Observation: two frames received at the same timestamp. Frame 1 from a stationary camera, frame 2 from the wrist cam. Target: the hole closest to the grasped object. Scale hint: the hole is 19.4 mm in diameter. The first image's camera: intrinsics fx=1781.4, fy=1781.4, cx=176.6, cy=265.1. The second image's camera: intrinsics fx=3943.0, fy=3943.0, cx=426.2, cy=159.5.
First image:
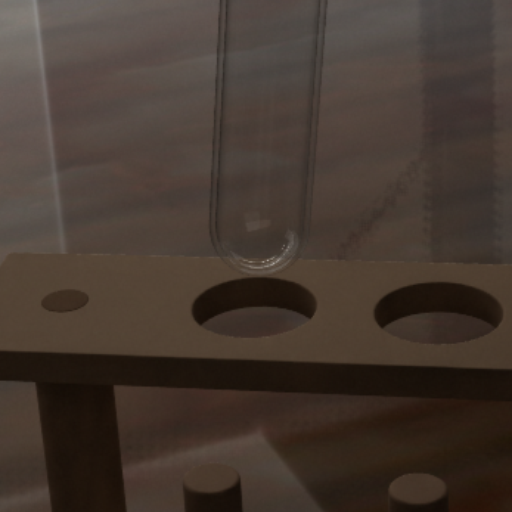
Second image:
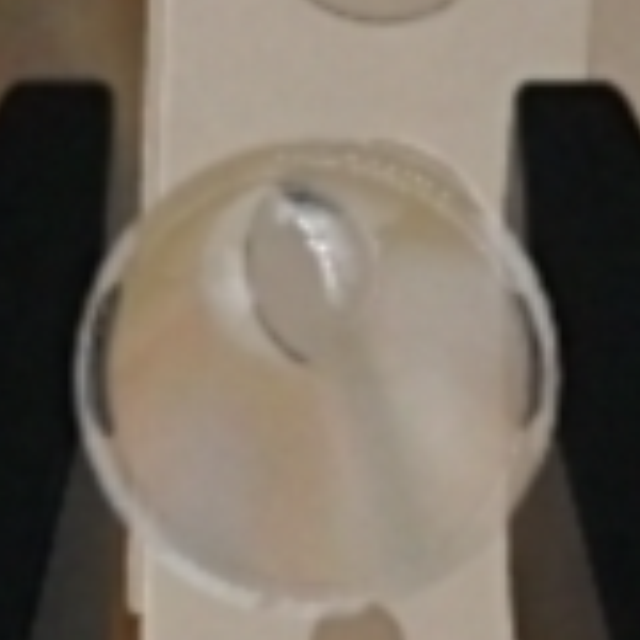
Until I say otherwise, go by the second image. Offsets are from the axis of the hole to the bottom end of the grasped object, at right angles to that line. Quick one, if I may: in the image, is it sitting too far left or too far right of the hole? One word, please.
left

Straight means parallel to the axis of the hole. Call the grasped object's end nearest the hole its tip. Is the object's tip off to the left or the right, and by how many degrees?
The right, 2°

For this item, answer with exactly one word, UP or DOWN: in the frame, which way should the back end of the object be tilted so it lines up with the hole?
DOWN

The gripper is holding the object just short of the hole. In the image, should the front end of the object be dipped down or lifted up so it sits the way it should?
up

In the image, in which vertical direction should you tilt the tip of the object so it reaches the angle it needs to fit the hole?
Up
